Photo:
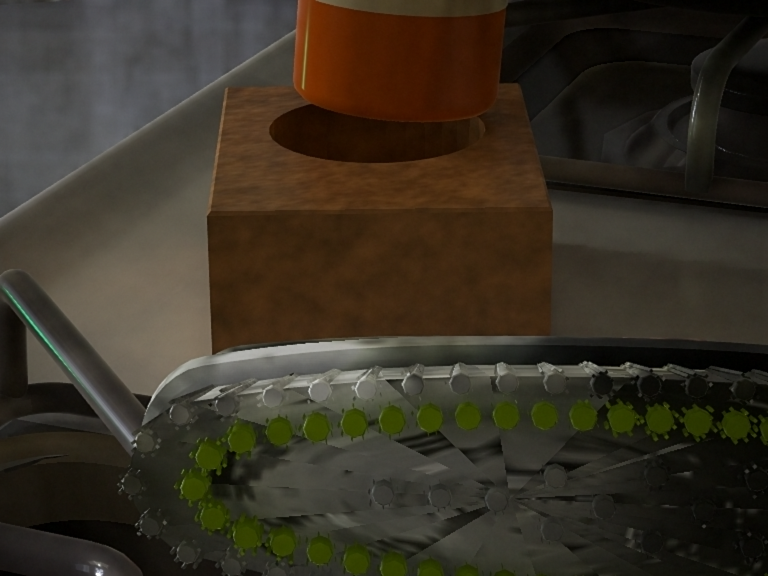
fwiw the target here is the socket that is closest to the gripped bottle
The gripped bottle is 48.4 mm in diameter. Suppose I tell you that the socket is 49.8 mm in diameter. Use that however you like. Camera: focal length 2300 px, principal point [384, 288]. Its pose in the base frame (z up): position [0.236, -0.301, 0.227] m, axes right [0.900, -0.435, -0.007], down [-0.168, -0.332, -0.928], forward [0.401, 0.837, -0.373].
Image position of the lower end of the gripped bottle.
[394, 101]
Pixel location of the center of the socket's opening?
[377, 128]
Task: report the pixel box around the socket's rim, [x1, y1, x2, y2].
[268, 96, 484, 162]
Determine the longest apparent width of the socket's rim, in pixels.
215
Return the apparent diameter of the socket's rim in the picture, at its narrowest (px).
67
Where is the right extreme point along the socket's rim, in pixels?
[485, 127]
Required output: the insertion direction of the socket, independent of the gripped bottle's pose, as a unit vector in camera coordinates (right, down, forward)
[0.01, 0.93, 0.37]
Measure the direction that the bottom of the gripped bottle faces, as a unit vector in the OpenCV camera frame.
[-0.07, 0.95, 0.30]
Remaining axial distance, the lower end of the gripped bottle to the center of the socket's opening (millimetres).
4.0 mm
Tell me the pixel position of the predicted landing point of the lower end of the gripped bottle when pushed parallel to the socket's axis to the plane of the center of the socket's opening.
[394, 117]
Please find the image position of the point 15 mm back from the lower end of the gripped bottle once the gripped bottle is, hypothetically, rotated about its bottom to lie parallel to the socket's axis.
[393, 39]
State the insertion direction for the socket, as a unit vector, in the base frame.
[0.00, 0.00, -1.00]
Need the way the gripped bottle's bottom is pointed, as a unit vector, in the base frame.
[-0.11, -0.03, -0.99]
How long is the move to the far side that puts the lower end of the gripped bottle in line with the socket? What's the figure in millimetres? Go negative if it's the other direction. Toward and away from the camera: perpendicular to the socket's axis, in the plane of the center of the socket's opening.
-8.2
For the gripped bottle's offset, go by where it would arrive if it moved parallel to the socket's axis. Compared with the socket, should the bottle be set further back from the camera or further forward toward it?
Further forward
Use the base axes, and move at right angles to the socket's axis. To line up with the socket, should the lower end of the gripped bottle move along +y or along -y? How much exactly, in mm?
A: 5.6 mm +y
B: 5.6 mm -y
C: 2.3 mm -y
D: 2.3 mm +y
B
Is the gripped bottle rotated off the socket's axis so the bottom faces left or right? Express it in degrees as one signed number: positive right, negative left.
-5
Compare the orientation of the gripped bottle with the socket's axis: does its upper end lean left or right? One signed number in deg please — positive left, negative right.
-5
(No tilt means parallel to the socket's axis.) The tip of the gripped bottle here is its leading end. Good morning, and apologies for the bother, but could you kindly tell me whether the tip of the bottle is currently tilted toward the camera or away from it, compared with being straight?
Toward
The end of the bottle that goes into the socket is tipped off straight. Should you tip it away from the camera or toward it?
away
